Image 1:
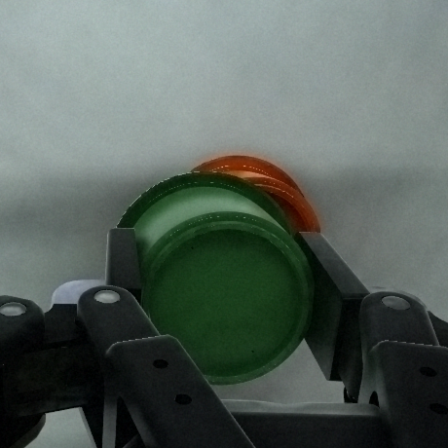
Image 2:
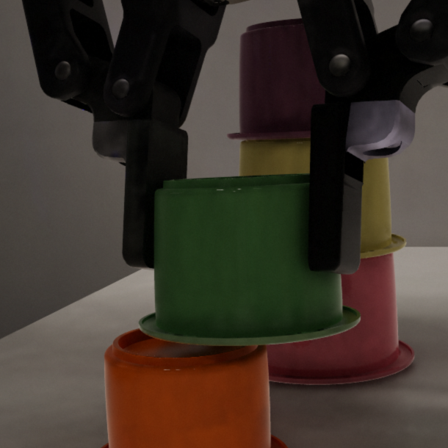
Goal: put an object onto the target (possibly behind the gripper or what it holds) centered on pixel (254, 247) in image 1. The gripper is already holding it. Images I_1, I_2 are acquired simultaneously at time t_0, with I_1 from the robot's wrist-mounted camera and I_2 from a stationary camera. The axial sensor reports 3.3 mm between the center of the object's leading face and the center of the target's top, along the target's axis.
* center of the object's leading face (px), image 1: (201, 264)
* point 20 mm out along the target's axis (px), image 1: (270, 261)
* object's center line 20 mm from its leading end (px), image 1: (213, 284)
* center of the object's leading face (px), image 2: (249, 324)
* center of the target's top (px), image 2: (184, 338)
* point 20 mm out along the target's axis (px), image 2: (181, 260)
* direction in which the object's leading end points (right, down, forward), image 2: [0.05, 1.00, 0.07]
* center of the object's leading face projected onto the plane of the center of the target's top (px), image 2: (249, 337)
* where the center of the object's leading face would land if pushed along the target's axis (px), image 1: (200, 262)
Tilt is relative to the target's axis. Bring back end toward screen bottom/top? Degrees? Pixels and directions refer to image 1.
Toward screen top, 3°
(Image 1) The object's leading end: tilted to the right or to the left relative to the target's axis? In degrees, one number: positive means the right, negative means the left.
-1
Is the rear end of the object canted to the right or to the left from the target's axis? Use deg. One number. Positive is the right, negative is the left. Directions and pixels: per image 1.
1
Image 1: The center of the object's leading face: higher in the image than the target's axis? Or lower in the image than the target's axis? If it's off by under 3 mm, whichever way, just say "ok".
lower
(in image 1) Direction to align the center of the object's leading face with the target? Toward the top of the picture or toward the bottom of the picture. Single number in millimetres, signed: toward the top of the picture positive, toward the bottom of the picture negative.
4.7
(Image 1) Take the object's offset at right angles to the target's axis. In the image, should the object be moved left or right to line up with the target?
Right
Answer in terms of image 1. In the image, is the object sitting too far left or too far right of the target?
Left
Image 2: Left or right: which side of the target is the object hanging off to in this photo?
right
